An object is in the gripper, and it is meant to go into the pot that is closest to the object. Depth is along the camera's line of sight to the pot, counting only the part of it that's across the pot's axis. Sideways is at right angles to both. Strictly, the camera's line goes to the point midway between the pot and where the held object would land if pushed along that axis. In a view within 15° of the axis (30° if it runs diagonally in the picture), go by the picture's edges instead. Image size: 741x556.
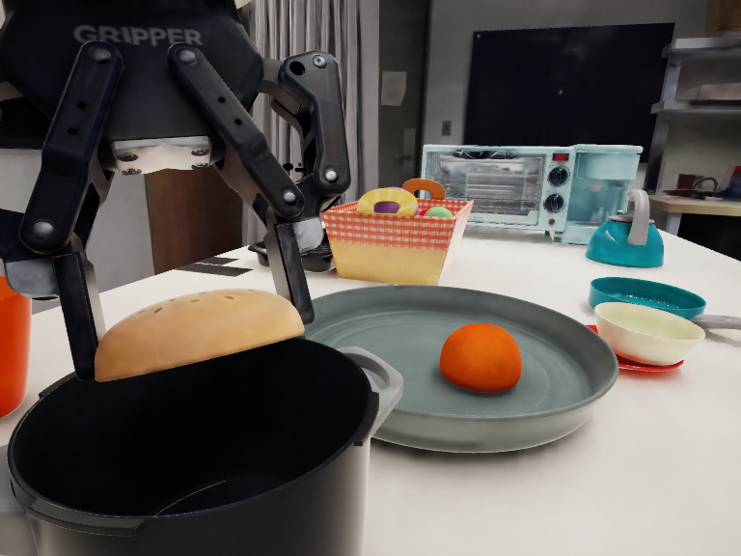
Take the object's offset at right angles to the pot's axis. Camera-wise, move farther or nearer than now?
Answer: Farther
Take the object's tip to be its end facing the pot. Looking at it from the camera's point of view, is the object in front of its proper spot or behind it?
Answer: front
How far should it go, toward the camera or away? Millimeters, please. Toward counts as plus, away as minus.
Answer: -1.1 mm
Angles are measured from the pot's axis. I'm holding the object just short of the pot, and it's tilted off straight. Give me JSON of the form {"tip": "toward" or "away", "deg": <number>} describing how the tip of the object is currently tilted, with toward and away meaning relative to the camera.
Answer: {"tip": "toward", "deg": 23}
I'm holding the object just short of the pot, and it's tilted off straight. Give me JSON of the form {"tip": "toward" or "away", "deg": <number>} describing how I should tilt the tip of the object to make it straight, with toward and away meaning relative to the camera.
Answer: {"tip": "away", "deg": 23}
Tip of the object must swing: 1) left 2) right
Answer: 1
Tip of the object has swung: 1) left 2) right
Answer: 2
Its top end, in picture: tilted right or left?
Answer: left
